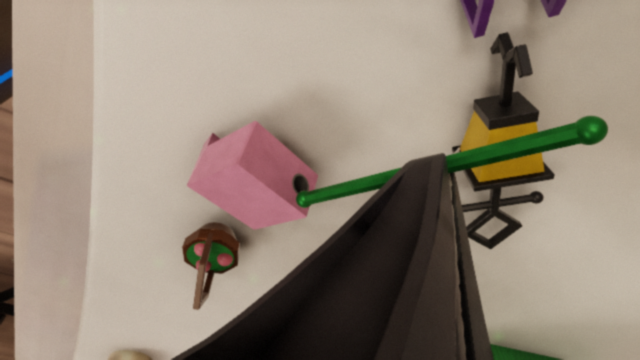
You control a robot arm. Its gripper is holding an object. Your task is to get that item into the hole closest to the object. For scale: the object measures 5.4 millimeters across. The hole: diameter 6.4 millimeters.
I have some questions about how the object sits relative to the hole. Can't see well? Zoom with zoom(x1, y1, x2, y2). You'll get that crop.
zoom(240, 130, 390, 280)
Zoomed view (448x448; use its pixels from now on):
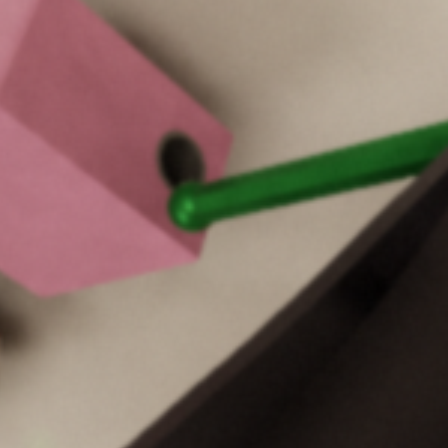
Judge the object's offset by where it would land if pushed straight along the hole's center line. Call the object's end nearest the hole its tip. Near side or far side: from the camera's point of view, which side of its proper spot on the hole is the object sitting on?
Near side
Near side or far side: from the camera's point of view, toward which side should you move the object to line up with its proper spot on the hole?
Far side
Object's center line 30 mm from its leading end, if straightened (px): (414, 143)
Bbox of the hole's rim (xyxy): [161, 136, 201, 192]
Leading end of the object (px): (174, 211)
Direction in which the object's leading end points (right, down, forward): [-0.75, 0.21, 0.63]
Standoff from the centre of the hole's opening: 3.8 mm
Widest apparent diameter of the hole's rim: 57 px
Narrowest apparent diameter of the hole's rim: 38 px
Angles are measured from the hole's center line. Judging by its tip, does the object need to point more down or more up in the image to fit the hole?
down
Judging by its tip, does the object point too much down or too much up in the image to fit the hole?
up
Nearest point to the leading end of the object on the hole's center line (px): (205, 156)
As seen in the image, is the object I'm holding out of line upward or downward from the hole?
downward
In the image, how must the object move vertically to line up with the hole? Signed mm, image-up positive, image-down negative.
+4.7 mm
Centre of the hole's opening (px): (181, 164)
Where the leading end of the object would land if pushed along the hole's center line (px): (149, 218)
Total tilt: 2°
